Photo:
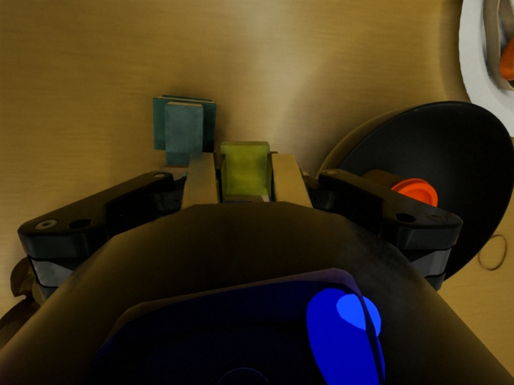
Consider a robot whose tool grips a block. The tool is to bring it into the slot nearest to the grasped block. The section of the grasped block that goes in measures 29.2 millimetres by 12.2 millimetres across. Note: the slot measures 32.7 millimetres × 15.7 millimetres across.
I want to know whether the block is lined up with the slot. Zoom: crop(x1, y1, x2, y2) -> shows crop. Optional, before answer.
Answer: crop(140, 90, 310, 260)
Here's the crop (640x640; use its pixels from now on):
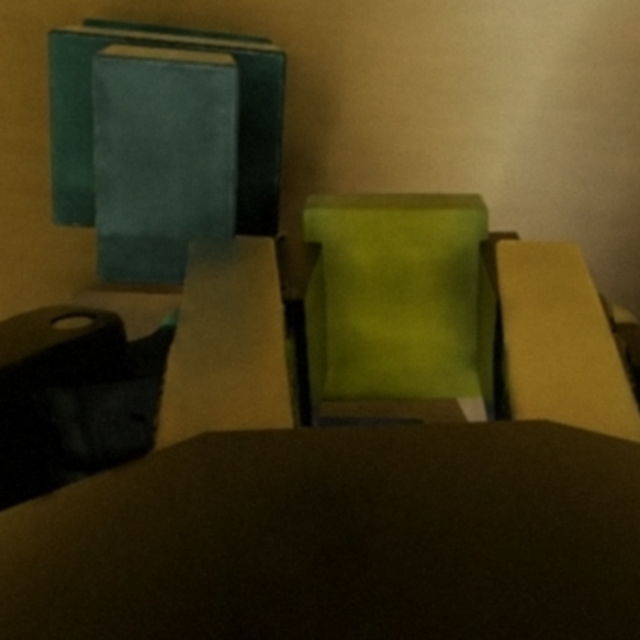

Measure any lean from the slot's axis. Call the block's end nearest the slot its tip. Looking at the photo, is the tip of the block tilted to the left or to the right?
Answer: To the right.

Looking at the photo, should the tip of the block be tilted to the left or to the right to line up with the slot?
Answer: To the left.

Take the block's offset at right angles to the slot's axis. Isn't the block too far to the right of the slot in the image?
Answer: Yes

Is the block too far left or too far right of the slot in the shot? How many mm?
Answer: Right, 10.1 mm

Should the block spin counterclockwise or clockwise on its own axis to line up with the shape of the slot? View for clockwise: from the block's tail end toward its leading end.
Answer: Counterclockwise

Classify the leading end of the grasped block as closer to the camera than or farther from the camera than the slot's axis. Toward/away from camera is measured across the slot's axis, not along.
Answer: Farther

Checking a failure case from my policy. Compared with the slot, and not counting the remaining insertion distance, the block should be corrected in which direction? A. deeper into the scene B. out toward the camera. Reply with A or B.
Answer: B
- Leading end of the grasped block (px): [397, 390]
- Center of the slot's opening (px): [333, 435]
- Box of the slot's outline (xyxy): [229, 414, 440, 457]
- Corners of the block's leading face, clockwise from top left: [316, 379], [477, 376], [483, 402], [311, 404]
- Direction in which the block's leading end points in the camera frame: [0.00, 0.93, 0.36]
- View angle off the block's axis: 68.6°
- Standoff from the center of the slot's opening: 4.7 mm
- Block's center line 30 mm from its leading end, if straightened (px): [412, 217]
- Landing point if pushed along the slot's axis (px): [395, 416]
